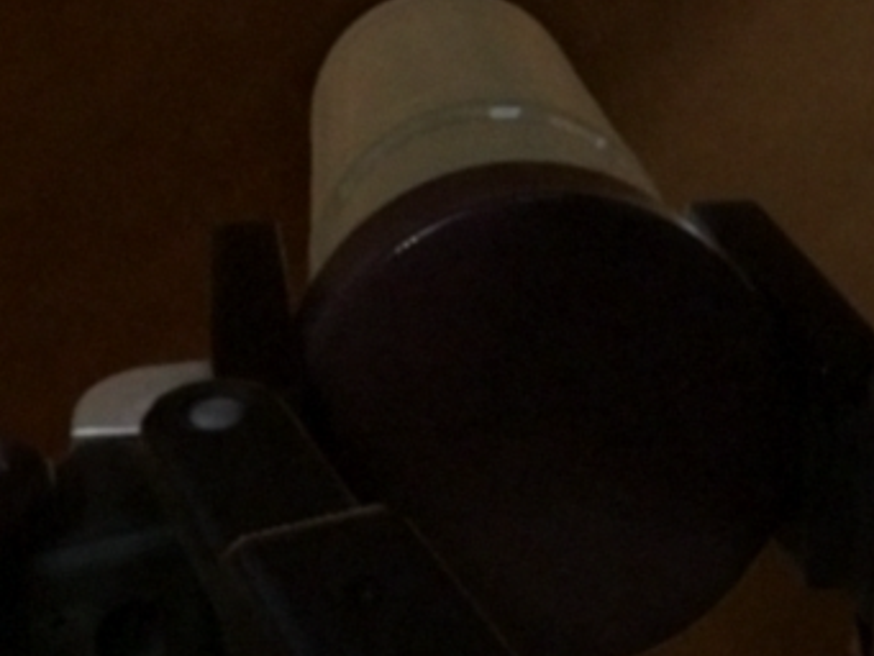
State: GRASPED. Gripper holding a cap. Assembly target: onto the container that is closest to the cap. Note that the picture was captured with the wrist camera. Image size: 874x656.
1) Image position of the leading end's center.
(517, 390)

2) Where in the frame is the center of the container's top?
(504, 317)

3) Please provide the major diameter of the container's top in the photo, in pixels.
367 px

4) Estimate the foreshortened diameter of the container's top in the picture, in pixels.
336 px

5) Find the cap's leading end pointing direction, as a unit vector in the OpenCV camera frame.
[-0.02, -0.15, 0.99]

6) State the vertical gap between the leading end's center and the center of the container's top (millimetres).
22.3 mm

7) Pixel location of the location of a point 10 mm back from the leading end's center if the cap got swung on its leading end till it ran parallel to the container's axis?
(530, 438)

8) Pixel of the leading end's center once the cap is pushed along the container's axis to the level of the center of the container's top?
(493, 303)

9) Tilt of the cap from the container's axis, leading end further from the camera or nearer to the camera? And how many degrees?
further, 1°

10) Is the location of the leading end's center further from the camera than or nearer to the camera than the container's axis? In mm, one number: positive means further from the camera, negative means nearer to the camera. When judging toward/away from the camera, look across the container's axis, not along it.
-1.8

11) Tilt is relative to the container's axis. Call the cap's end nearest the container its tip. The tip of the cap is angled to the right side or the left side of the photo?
It is angled to the left side.

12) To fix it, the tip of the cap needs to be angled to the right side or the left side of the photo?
It needs to be angled to the right side.
